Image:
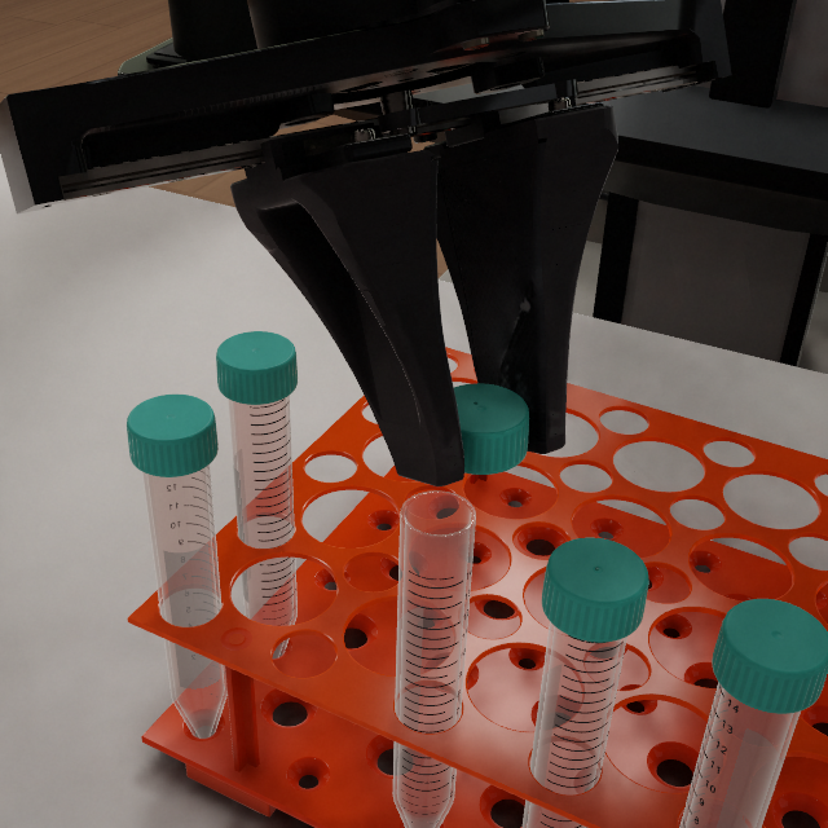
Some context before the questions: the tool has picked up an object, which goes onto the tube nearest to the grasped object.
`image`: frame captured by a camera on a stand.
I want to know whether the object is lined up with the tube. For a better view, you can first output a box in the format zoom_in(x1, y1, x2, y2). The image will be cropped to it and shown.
zoom_in(340, 310, 580, 550)
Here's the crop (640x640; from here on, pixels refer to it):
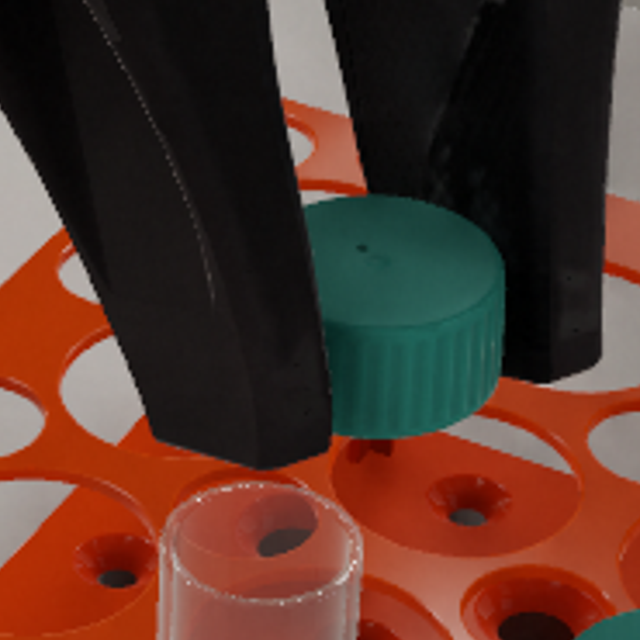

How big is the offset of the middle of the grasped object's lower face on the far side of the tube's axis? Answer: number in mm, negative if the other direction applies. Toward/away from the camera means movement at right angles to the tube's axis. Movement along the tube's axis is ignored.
13

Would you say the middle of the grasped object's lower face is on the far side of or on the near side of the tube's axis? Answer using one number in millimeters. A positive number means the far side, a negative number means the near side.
13

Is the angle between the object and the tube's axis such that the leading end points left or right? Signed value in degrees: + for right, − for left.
1

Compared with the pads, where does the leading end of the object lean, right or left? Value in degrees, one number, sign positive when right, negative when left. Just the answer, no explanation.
1

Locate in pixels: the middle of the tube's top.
(261, 543)

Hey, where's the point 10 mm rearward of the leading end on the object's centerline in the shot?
(376, 265)

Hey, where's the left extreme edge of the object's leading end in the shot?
(243, 358)

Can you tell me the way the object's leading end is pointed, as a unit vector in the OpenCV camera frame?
[-0.01, 0.83, 0.55]

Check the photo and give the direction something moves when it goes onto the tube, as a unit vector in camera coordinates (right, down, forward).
[-0.03, 0.83, 0.56]

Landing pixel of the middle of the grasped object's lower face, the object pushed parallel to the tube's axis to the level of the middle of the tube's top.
(364, 453)

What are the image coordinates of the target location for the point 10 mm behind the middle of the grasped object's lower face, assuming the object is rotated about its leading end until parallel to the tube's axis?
(379, 265)
